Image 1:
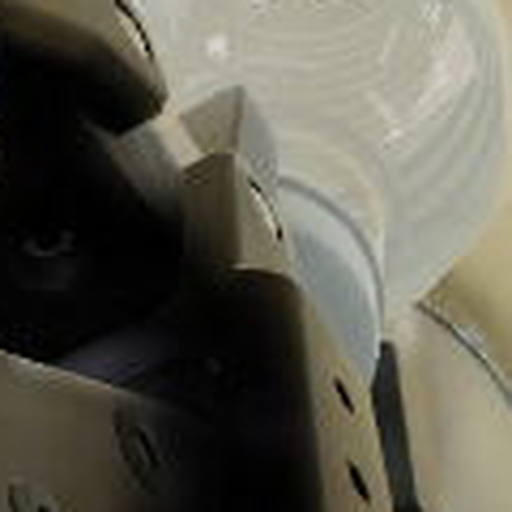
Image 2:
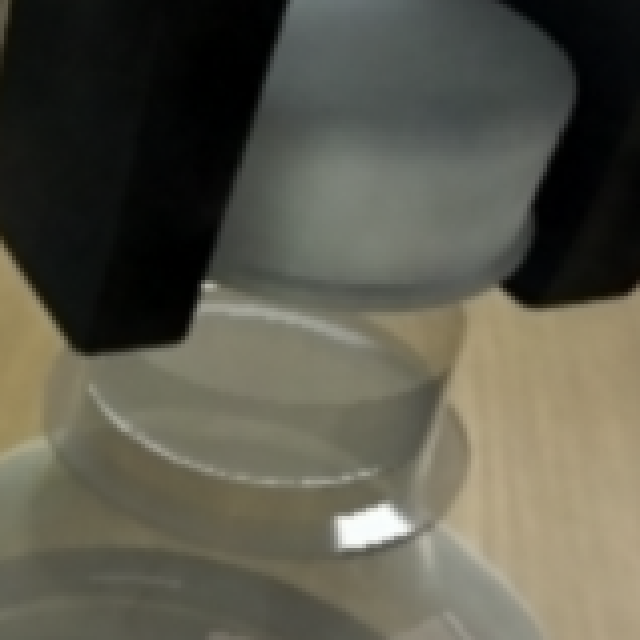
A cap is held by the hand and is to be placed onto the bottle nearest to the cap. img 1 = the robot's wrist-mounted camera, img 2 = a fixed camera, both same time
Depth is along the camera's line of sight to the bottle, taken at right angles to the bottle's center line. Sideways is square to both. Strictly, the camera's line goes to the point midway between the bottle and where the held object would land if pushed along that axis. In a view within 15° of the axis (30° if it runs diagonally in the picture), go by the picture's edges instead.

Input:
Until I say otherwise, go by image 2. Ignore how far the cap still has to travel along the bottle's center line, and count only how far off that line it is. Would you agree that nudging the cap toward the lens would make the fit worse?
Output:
No

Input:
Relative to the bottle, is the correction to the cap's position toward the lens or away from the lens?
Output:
Toward the lens

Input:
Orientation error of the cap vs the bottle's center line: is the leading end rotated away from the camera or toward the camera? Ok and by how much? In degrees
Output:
Away, 0.8 degrees

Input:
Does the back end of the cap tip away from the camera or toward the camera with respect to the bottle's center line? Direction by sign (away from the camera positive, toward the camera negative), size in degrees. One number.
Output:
-0.8
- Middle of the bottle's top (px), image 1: [269, 241]
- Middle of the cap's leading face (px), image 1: [243, 301]
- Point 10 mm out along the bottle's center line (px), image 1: [266, 281]
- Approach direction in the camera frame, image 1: [0.08, -0.40, 0.91]
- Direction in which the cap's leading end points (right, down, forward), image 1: [0.06, -0.32, 0.95]
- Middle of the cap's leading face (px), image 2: [294, 190]
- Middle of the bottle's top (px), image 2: [255, 376]
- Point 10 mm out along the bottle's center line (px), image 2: [279, 267]
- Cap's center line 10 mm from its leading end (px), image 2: [336, 63]
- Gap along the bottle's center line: 15.1 mm
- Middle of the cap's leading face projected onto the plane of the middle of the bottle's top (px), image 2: [257, 359]
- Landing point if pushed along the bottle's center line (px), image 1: [249, 240]

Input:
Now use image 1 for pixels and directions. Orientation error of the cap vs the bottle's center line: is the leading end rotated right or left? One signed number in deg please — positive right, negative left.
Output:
-0.9

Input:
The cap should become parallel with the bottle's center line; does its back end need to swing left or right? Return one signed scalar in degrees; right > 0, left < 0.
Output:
-0.9
